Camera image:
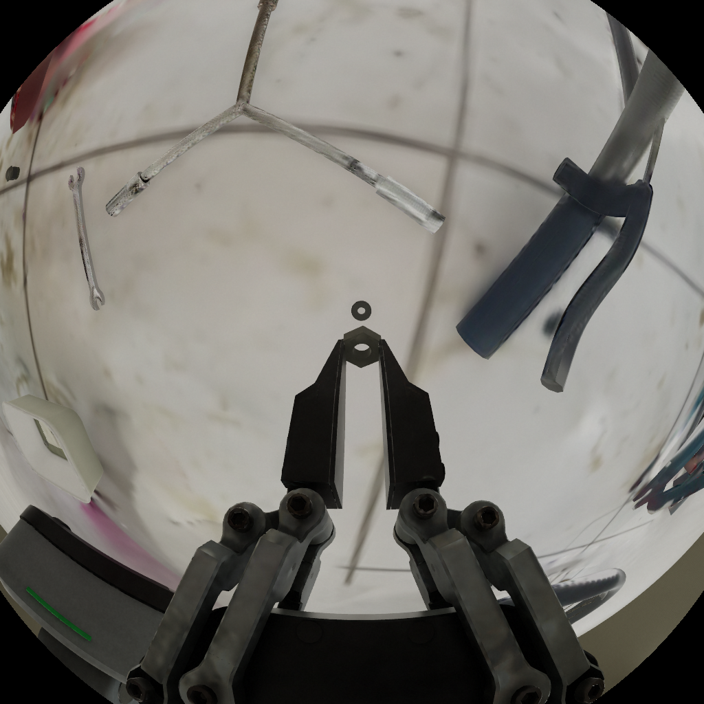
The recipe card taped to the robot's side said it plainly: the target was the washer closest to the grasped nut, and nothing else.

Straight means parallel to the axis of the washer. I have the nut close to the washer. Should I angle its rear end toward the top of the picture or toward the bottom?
Top
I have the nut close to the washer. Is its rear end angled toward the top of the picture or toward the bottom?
Bottom
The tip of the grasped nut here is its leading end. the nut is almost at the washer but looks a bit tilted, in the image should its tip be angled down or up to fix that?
its tip should be angled down.
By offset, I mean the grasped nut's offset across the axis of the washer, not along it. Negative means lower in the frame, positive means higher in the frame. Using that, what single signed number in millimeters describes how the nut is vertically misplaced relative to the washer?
+4.5 mm
